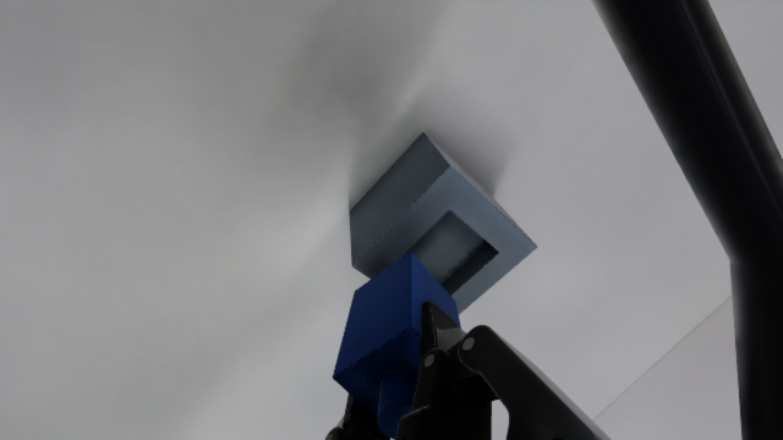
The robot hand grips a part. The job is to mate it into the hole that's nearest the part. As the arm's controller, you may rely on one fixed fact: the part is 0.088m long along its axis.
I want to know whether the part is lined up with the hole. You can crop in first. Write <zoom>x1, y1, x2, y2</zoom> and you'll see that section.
<zoom>230, 110, 560, 440</zoom>
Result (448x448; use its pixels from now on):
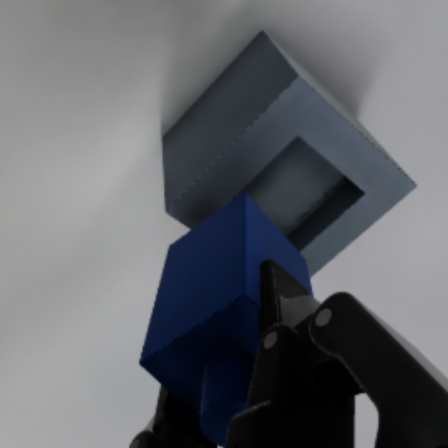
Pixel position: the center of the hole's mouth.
[295, 200]
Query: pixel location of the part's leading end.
[237, 253]
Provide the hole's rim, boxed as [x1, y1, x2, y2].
[222, 134, 366, 258]
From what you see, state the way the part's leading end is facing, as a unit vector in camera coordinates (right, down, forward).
[0.05, -0.36, 0.93]
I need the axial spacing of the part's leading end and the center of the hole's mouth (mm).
23.6 mm
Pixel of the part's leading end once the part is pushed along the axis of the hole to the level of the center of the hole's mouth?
[229, 222]
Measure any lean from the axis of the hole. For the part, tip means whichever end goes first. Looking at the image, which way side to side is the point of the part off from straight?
Right
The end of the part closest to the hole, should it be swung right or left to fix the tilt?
It should be swung left.
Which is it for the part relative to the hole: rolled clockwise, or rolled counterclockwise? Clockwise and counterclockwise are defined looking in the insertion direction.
clockwise
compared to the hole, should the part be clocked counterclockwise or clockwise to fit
counterclockwise
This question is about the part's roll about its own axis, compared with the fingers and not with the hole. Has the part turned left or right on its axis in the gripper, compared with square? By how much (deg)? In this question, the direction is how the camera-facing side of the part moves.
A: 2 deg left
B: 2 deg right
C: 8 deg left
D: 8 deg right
D
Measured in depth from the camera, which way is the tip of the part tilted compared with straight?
Away from the camera
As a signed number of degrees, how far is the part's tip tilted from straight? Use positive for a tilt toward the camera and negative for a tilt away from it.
-9°
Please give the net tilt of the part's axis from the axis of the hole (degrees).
12 deg
